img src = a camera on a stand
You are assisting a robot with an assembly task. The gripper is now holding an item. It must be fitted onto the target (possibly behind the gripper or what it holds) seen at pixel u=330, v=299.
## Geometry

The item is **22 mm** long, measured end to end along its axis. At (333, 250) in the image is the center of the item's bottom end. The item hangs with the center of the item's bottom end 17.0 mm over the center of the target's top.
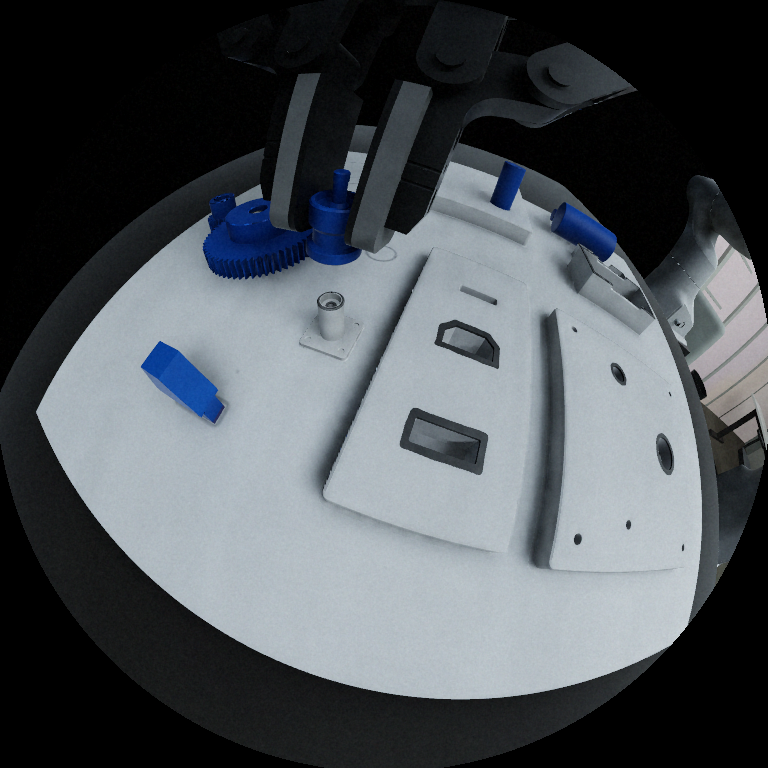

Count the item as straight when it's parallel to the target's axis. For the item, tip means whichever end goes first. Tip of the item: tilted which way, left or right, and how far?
4° to the left
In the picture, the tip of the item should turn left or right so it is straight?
right
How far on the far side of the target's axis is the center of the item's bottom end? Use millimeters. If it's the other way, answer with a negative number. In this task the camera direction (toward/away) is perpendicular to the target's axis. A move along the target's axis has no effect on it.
1.2
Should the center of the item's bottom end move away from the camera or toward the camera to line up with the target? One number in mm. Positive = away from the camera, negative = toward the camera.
-1.2
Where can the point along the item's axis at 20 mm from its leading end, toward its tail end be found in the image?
(341, 179)
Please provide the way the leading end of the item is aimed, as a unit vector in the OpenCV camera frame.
[-0.19, 0.46, 0.87]
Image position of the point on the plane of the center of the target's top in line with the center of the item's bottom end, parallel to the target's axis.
(334, 296)
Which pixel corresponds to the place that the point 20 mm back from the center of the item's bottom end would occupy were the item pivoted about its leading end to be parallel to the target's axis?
(334, 178)
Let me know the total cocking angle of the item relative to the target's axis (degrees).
5°
